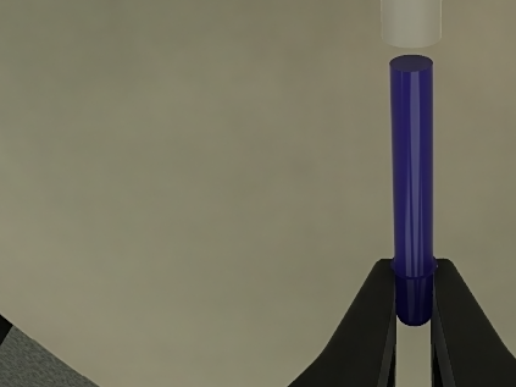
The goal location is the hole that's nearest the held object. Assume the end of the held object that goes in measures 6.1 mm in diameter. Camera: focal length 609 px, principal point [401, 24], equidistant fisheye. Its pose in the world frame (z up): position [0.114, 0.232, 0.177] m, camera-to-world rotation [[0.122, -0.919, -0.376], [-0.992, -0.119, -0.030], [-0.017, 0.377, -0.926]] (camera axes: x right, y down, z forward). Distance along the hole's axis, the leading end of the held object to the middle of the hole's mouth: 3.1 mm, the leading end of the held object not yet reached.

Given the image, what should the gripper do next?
Move the held object 1.9 mm away from the camera. Then slide it straight in.

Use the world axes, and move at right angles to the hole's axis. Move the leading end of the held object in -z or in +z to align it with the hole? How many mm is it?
-z, 1.9 mm

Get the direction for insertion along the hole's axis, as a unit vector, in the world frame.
[0.99, 0.13, -0.03]

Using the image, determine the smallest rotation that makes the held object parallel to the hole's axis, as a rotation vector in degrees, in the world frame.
[0, 0, -1]

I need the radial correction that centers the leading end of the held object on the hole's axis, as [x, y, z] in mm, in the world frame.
[-0.1, 0.0, -1.9]
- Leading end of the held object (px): [411, 62]
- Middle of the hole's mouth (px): [411, 36]
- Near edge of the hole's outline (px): [411, 46]
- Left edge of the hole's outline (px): [386, 36]
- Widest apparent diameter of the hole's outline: 49 px
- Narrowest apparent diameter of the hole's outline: 18 px
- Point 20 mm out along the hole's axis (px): [411, 159]
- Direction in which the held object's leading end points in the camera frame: [-0.02, -0.94, -0.34]
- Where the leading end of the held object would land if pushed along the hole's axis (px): [411, 41]
